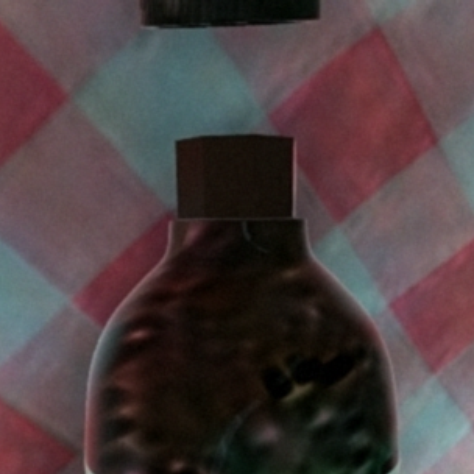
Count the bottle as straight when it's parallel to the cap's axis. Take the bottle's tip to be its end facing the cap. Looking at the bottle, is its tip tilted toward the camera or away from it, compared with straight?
away
